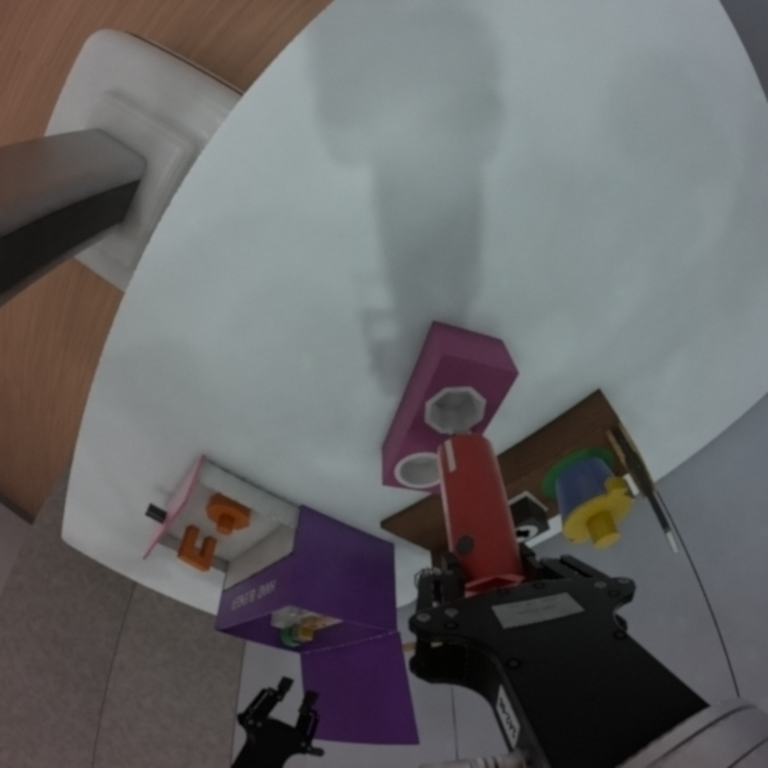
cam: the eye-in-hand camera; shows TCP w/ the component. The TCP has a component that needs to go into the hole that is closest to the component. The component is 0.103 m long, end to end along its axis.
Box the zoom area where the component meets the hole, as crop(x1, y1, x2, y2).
crop(320, 330, 630, 640)
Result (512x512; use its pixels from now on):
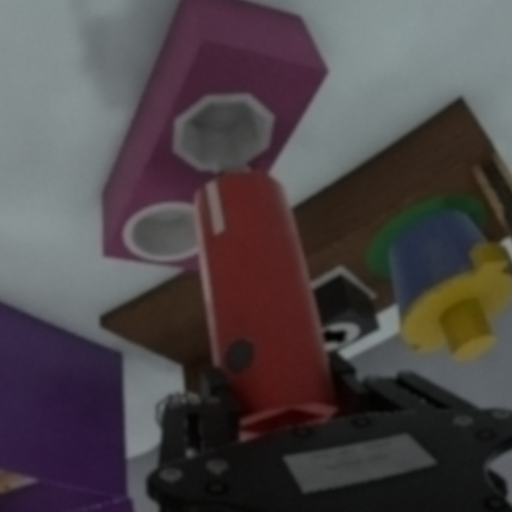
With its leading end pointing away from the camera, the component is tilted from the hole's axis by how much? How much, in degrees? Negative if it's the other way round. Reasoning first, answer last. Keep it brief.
If it were straight, the component would be seen about 46° from end-on
It's seen about 52° from end-on
Its tail end leans 52 - 46 = 6° farther from the camera, so its leading end points closer to the camera
Final answer: -6
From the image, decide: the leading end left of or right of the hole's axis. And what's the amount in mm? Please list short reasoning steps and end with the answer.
Leading end at [232, 169], hole at [223, 134]
Gap along the axis ≈ 21.2 mm
Pushed straight in, it lands at [223, 133]
Its miss has a component of 0.3 px right
Scale that way ≈ 2.37 px/mm
Offset = 0.3 / 2.37 = 0.1 mm
Final answer: 0.1 mm right
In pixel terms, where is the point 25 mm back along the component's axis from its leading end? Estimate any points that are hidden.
[242, 220]
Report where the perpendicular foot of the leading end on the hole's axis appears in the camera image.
[231, 169]
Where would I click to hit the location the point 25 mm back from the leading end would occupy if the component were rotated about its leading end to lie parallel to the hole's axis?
[242, 216]
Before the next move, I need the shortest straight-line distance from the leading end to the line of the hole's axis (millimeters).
0.2
